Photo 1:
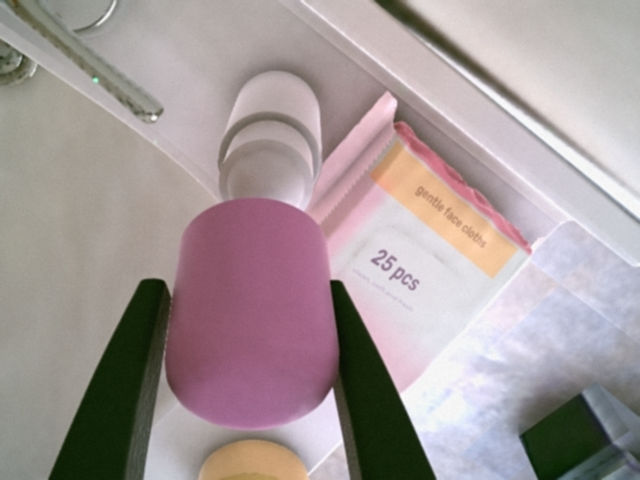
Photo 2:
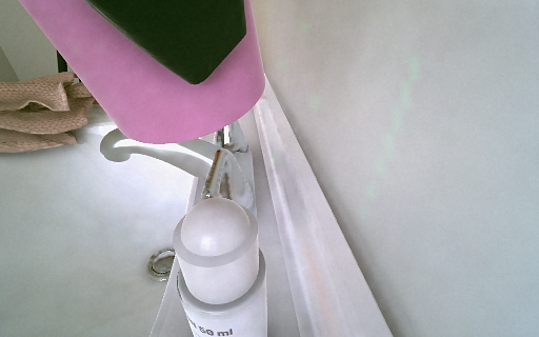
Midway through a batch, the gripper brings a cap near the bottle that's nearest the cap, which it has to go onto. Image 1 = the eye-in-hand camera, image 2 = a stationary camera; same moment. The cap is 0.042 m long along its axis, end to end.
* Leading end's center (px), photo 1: [254, 255]
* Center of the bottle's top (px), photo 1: [264, 198]
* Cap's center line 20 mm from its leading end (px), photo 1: [253, 316]
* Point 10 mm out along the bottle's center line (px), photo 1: [262, 210]
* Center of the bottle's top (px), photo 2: [212, 206]
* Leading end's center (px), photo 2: [193, 94]
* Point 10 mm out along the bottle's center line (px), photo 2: [208, 183]
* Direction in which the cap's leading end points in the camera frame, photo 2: [0.15, 0.66, 0.74]
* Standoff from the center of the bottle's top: 38 mm
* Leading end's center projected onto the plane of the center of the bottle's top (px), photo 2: [212, 206]
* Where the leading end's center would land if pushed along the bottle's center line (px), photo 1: [263, 198]
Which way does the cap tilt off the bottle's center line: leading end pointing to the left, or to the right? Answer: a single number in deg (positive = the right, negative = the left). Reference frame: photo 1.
-6
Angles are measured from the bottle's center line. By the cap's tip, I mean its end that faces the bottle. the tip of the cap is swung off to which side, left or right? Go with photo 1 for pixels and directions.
left
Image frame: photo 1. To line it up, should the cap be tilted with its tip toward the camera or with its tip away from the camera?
Tilt it 16° with its tip away from the camera.
